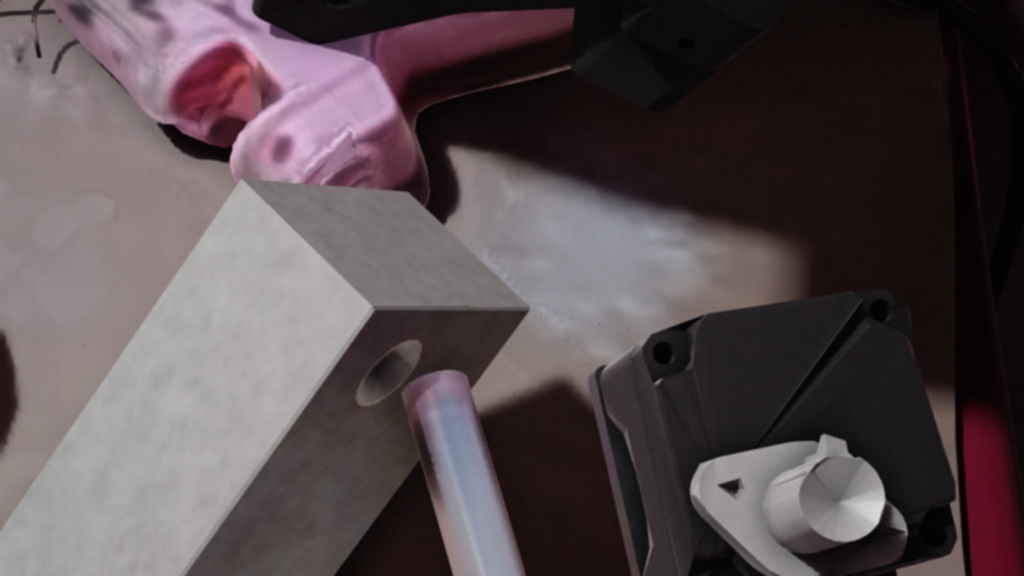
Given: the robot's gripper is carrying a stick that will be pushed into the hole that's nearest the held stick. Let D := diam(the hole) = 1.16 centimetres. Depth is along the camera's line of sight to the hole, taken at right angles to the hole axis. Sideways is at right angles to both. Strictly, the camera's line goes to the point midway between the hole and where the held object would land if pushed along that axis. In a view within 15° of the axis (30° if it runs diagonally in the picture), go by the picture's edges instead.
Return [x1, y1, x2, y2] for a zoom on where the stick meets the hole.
[330, 186, 720, 576]
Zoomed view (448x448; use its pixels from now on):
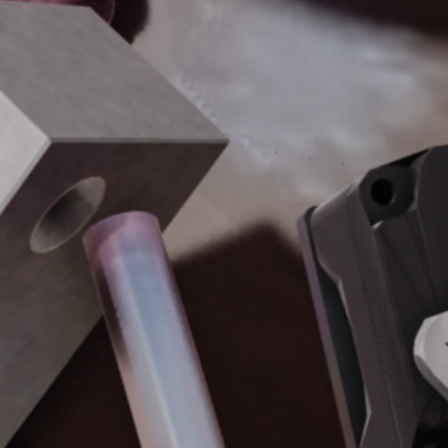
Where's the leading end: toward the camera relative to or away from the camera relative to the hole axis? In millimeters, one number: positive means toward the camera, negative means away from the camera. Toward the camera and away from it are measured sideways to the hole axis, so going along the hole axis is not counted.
-4.0
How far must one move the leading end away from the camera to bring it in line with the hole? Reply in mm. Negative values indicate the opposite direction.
-4.0
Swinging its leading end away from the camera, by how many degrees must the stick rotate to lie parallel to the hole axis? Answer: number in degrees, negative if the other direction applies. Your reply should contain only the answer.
-6.6
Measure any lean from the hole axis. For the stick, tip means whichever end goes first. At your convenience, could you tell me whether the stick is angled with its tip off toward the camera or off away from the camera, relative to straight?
Away
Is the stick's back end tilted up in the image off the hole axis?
no
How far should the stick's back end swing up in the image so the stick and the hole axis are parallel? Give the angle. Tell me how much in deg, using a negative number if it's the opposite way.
26.4
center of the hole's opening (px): [68, 214]
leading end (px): [120, 230]
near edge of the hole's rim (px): [55, 202]
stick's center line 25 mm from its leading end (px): [170, 404]
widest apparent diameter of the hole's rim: 91 px
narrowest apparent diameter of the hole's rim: 35 px
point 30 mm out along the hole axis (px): [226, 371]
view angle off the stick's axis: 64.9 degrees
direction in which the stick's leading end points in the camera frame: [-0.27, -0.85, 0.45]
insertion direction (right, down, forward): [-0.68, -0.64, 0.37]
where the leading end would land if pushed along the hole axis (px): [94, 205]
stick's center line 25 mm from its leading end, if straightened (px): [252, 360]
